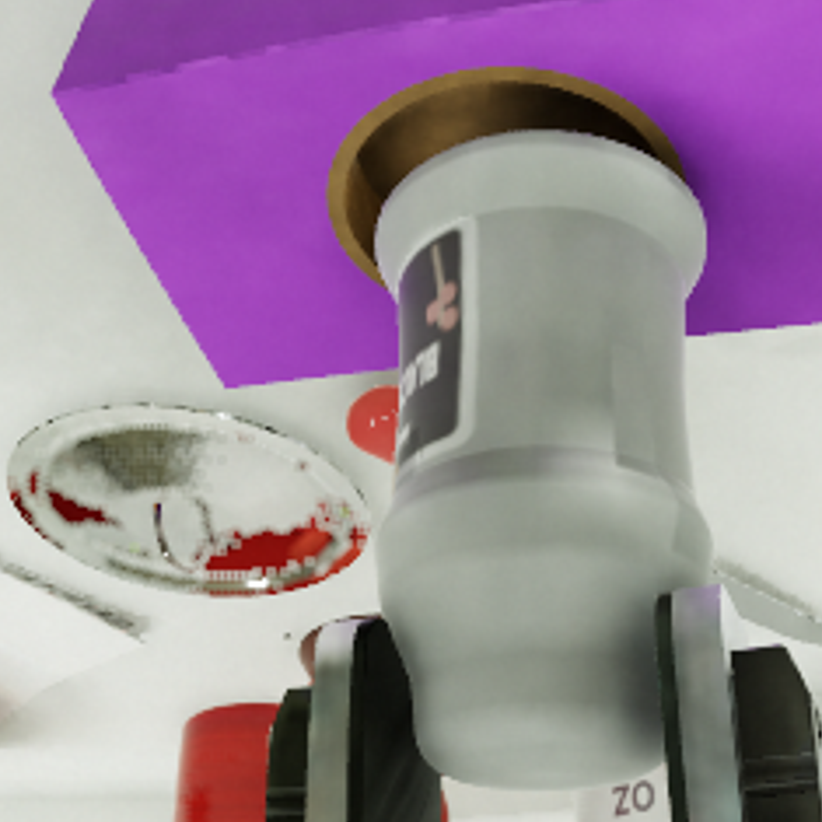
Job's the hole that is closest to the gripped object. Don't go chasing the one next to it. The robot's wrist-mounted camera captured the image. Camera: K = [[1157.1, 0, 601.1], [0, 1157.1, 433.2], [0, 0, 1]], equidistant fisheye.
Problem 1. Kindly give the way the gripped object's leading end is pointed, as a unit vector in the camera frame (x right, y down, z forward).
[-0.03, -0.88, 0.48]
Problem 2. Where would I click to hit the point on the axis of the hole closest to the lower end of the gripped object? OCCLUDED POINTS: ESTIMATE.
[505, 242]
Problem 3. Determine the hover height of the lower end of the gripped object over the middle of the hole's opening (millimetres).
6.6 mm
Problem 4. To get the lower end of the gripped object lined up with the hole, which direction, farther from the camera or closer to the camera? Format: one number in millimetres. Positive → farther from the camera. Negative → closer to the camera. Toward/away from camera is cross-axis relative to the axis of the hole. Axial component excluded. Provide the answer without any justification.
0.6
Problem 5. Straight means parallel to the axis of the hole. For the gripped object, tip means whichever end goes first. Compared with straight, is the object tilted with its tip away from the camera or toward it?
It's tilted with its tip toward the camera.
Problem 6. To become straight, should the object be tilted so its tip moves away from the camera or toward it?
It should be tilted so its tip moves away from the camera.
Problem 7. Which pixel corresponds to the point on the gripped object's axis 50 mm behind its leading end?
[544, 590]
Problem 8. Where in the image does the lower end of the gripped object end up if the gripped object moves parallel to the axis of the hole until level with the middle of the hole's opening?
[540, 205]
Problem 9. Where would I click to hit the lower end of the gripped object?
[541, 239]
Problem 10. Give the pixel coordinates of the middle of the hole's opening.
[506, 208]
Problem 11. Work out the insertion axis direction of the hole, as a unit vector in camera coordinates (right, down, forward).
[-0.04, -0.83, 0.56]
